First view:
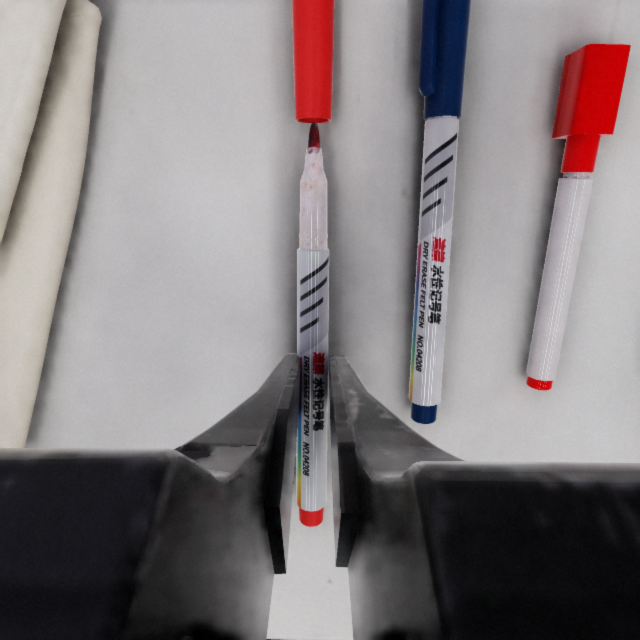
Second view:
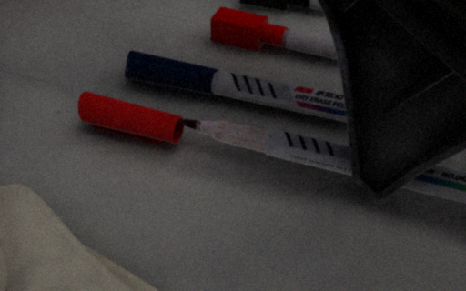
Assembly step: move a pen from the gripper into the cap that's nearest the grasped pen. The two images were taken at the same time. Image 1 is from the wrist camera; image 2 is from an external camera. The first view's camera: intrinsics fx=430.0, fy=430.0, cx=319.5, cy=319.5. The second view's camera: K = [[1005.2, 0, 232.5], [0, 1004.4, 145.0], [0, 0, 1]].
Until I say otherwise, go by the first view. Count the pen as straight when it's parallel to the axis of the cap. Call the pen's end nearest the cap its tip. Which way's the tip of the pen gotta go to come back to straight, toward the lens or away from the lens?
Toward

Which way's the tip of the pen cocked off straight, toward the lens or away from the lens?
Away

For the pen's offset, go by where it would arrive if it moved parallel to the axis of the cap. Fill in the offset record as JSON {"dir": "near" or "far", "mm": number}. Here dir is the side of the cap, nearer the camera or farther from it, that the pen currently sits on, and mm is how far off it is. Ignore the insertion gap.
{"dir": "near", "mm": 4}
